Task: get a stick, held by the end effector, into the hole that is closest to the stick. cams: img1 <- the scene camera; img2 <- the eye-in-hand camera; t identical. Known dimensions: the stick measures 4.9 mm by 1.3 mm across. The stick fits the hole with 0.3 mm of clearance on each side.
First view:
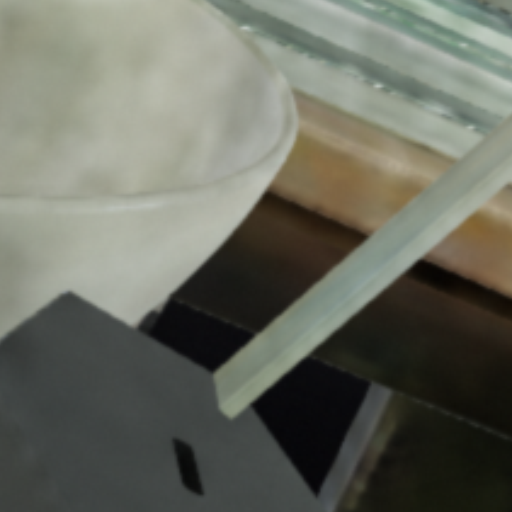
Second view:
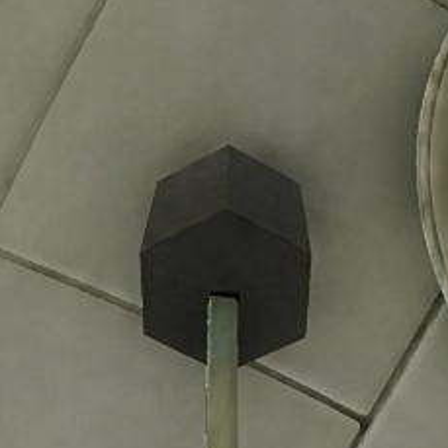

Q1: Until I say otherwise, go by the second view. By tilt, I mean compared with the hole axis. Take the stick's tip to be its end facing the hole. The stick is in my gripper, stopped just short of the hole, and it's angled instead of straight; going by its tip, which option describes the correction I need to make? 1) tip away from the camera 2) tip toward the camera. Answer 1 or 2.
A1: 1

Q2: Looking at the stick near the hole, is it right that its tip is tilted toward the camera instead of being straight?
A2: Yes

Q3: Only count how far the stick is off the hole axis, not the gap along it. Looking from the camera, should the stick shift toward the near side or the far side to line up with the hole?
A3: Far side

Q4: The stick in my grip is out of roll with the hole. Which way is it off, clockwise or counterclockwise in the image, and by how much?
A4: Clockwise, by 7.9°.
